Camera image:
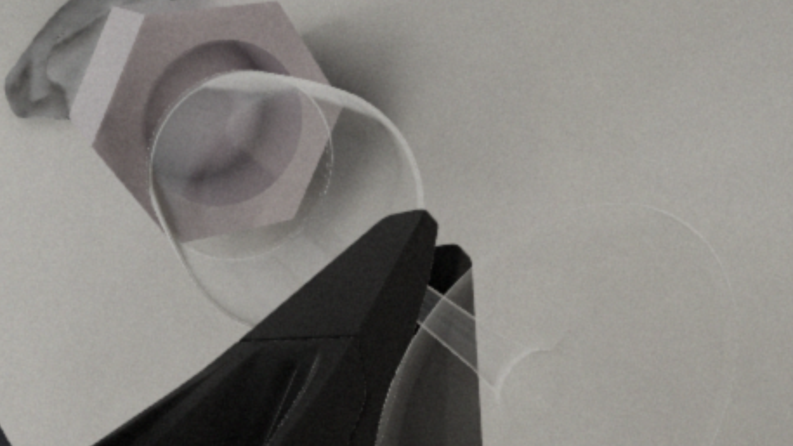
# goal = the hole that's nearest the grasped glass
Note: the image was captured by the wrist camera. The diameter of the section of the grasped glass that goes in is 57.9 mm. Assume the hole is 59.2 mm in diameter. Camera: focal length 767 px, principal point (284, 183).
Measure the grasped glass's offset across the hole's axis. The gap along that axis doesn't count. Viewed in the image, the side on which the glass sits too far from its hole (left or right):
Left
